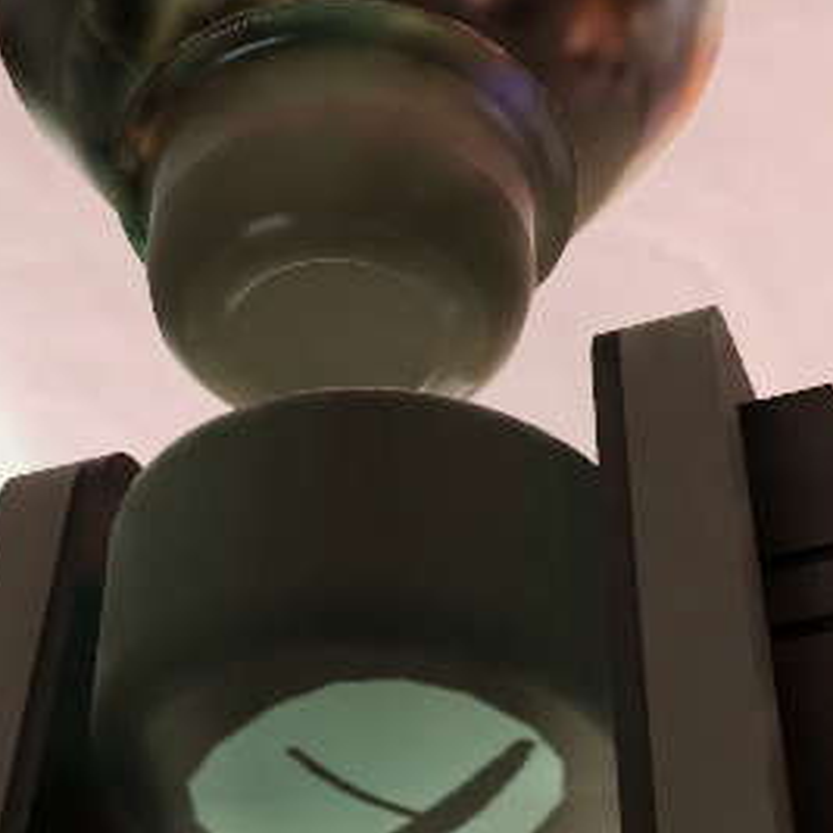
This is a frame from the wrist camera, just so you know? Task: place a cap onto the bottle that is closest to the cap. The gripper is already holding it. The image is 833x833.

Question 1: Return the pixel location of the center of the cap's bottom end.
(383, 548)
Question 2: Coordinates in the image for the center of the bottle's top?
(334, 338)
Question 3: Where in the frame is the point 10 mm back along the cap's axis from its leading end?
(376, 704)
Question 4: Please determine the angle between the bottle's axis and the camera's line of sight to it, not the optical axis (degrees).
44.5
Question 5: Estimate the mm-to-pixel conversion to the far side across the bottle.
11.1
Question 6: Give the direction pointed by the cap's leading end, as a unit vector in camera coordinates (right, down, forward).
[0.06, -0.60, 0.80]
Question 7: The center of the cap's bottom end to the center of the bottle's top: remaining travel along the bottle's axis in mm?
22 mm
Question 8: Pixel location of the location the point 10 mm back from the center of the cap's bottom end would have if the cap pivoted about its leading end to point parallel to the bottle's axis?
(373, 700)
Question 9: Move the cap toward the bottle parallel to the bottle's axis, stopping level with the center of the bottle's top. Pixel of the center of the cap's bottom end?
(400, 272)
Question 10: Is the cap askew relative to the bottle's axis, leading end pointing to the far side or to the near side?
near side
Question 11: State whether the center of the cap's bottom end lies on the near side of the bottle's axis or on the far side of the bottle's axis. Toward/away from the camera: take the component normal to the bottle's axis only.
near side
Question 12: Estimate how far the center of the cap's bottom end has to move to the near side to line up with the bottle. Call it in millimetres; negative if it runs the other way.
-6
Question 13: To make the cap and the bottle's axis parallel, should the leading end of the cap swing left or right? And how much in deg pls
0.9 degrees right
